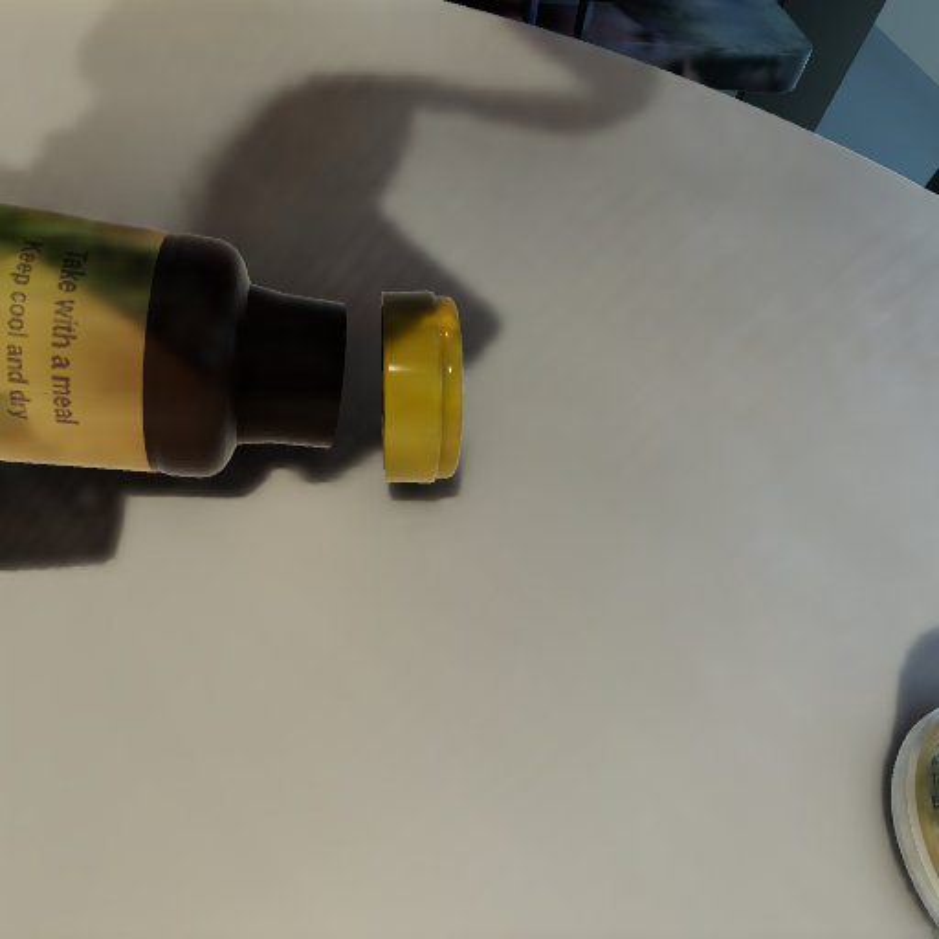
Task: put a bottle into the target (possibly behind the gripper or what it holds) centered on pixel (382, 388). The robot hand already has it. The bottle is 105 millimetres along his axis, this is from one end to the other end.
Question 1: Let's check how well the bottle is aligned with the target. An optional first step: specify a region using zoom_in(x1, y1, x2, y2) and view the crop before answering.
zoom_in(0, 240, 520, 760)
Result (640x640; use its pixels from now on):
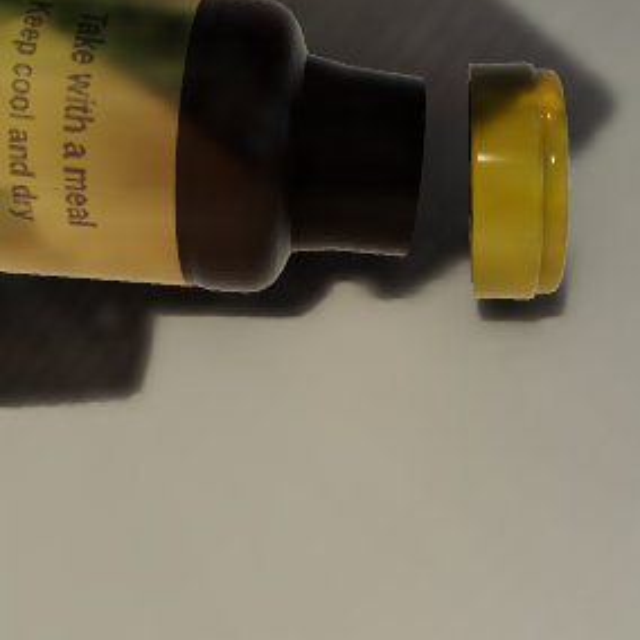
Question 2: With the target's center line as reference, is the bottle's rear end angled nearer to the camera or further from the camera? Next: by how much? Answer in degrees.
Nearer, 9 degrees
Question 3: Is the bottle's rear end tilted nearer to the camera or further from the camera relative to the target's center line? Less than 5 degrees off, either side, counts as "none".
Nearer
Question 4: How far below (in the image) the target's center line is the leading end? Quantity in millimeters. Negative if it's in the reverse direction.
-3
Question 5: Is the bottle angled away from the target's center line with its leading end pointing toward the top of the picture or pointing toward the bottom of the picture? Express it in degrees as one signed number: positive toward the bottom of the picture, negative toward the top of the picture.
7
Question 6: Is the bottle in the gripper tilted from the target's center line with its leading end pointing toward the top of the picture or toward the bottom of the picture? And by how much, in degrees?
Down, 7 degrees
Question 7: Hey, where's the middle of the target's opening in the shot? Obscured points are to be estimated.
(470, 182)
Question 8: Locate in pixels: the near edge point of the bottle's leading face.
(422, 168)
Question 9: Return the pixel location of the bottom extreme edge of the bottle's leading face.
(404, 255)
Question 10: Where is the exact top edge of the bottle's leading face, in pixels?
(421, 78)
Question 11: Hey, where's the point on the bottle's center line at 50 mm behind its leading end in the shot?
(101, 129)
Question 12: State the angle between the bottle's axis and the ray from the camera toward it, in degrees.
85 degrees
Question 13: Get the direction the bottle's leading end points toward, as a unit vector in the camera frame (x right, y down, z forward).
[0.95, 0.08, 0.30]
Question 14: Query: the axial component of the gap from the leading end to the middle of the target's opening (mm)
10 mm
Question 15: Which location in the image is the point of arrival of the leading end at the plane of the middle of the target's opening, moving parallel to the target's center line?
(469, 168)
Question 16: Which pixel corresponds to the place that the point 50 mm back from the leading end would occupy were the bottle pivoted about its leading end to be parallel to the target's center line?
(117, 166)
